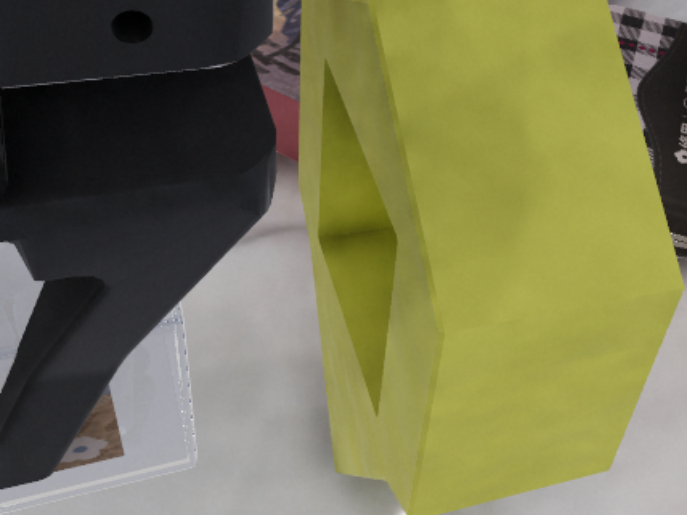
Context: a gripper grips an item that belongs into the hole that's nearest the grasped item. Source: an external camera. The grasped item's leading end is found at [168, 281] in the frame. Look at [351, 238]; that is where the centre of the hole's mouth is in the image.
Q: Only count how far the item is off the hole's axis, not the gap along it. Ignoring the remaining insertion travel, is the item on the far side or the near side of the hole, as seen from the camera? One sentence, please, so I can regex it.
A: It is on the near side.

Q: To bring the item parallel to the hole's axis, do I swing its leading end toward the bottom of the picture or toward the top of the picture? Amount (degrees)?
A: 1° down

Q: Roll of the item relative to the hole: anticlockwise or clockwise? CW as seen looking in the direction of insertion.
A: clockwise

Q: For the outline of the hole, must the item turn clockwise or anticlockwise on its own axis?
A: anticlockwise

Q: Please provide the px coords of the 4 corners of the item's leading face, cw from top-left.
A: [135, 82], [185, 320], [199, 468], [156, 254]

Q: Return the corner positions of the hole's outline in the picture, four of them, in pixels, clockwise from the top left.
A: [324, 55], [398, 240], [377, 420], [317, 238]

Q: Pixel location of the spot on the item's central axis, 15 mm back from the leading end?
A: [62, 299]

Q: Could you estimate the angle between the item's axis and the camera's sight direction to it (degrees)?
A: 88

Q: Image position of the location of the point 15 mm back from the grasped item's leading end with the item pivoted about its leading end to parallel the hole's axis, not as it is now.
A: [62, 297]

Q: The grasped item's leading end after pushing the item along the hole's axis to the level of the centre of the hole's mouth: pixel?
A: [361, 251]

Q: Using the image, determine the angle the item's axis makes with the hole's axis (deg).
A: 1
